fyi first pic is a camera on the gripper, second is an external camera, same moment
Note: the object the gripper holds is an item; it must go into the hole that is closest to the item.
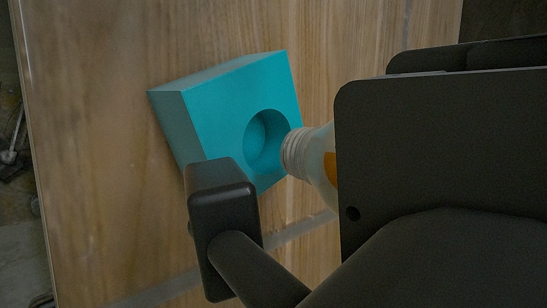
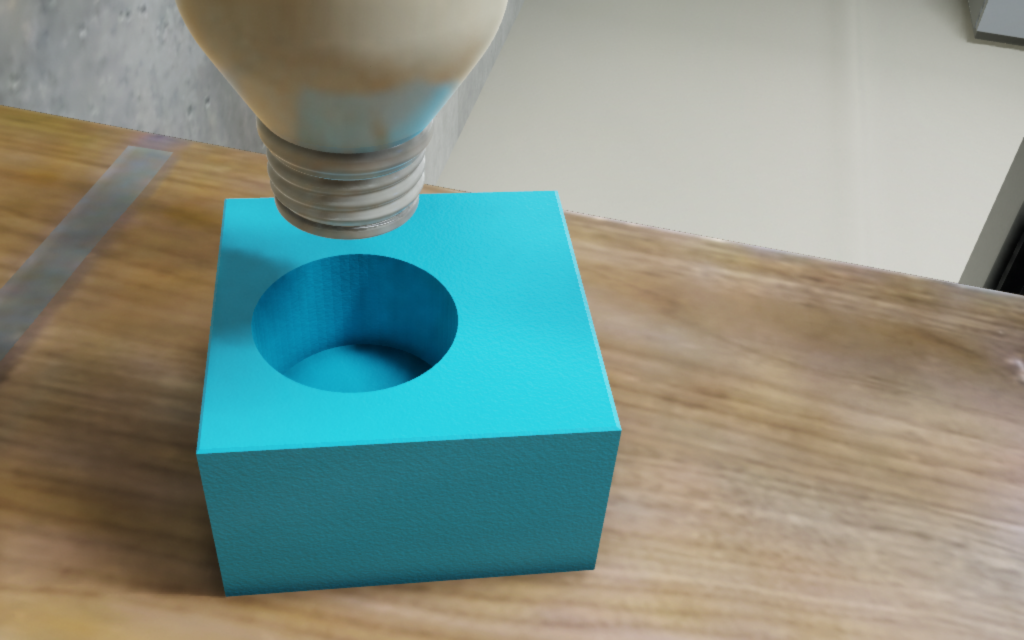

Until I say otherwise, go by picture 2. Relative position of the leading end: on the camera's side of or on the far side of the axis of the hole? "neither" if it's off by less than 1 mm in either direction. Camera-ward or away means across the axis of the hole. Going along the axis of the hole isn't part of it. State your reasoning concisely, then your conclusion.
Picture 2: leading end at [347, 198], hole at [356, 318]
Picture 1: leading end at [297, 151], hole at [268, 142]
Let g be the gap along the axis, d the offset away from picture 2's camera, and s the offset to the right in picture 2
s ≈ -0.6 mm
In picture 2 it looks 27.9 mm out along the axis: 0.74 g + 0.68 d = 27.9
In picture 1 it looks 20.2 mm out along the axis: 0.68 g - 0.61 d - 0.41 s = 20.2
Solving: g = 33.5 mm, d = 4.6 mm
=> Far side

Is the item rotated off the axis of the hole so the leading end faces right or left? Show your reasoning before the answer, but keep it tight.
Leading end at [347, 198]
30 mm back along its center line: [345, 82]
If it were straight, that would be at [341, 84]
The difference has a component of 3.7 px right
At about 4.74 px/mm, that's 3.7 / 4.74 = 0.8 mm
Its tail end leans asin(0.8 / 30) = 2° that way, so its leading end points left
=> Left

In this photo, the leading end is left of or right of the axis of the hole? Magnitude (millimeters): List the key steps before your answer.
Leading end at [347, 198], hole at [356, 318]
Gap along the axis ≈ 33.5 mm
Pushed straight in, it lands at [352, 306]
Its miss has a component of 2.5 px left
Scale that way ≈ 4.02 px/mm
Offset = 2.5 / 4.02 = 0.6 mm
=> Left, 0.6 mm

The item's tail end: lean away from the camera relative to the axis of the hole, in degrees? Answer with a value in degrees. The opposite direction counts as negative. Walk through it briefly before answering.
Leading end at [347, 198]
30 mm back along its center line: [345, 82]
If it were straight, that would be at [341, 84]
The difference has a component of 2.1 px away from the camera
At about 2.42 px/mm, that's 2.1 / 2.42 = 0.9 mm
Its tail end leans asin(0.9 / 30) = 2° that way, so its leading end points towards the camera
=> 2
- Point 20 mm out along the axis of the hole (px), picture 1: [287, 145]
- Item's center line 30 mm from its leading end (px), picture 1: [332, 158]
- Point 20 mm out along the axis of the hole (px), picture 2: [353, 256]
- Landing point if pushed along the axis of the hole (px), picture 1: [264, 145]
